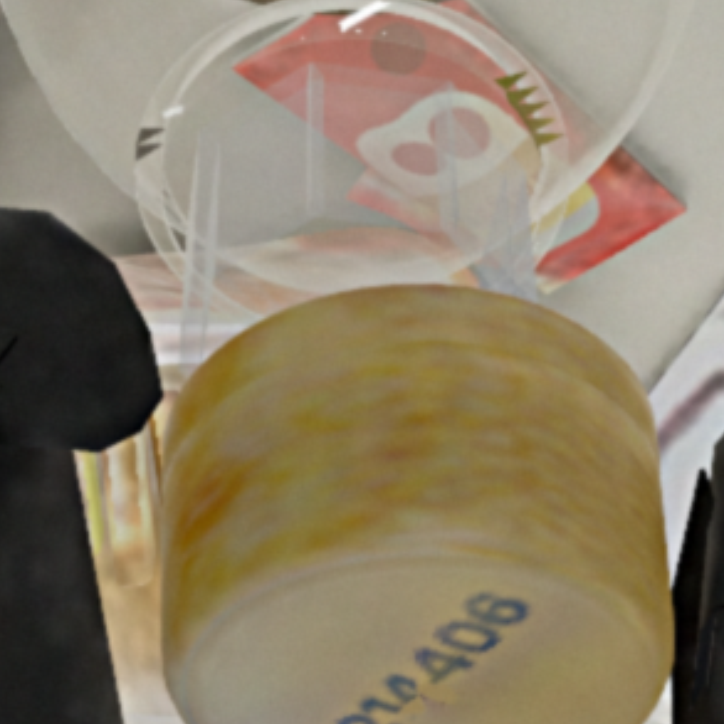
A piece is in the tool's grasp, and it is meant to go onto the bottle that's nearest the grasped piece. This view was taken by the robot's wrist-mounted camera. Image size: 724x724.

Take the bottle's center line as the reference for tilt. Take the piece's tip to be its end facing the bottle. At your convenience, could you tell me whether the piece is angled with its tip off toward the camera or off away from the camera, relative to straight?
Toward
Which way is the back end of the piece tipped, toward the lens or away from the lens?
Away from the lens
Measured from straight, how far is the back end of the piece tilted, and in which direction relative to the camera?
5°, away from the camera
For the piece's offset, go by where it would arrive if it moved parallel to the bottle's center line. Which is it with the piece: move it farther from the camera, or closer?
Move it farther from the camera, 4.7 mm.
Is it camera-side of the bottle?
Yes.
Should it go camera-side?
No.
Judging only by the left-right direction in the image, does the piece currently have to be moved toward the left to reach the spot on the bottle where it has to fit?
Yes
